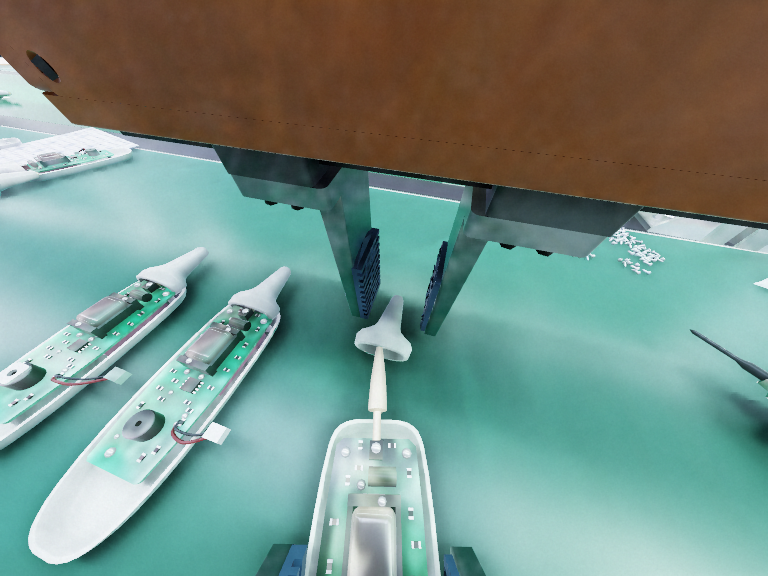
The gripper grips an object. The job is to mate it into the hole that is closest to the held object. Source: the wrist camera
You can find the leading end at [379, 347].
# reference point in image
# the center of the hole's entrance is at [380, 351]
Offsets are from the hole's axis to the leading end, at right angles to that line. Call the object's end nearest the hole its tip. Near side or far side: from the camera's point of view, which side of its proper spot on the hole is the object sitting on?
Near side

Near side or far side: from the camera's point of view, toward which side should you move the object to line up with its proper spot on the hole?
Far side

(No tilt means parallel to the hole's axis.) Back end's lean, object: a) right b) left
a

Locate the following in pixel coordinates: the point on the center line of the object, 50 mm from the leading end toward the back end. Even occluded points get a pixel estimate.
[374, 507]

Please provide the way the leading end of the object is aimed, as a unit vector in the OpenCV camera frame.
[0.02, -0.75, 0.66]

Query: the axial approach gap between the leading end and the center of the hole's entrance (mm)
2 mm

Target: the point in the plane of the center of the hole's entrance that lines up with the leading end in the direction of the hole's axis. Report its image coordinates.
[380, 344]

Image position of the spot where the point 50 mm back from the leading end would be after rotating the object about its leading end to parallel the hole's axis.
[328, 498]
